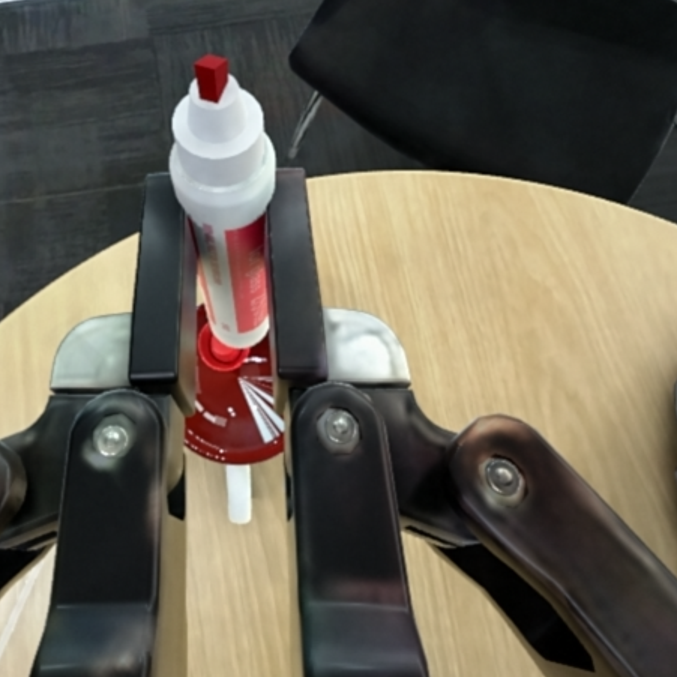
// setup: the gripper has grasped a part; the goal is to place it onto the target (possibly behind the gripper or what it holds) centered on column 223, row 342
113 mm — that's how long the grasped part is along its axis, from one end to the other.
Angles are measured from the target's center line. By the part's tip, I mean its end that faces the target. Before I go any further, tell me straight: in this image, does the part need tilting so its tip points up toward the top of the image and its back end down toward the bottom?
Yes
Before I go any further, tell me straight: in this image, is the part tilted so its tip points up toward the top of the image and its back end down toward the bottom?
No
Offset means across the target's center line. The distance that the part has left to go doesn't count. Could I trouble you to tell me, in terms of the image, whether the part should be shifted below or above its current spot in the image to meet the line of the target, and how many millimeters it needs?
Below, 4.3 mm
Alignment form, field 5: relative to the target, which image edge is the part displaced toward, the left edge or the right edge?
Right edge
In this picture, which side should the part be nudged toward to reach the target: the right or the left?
It should be nudged toward the left.
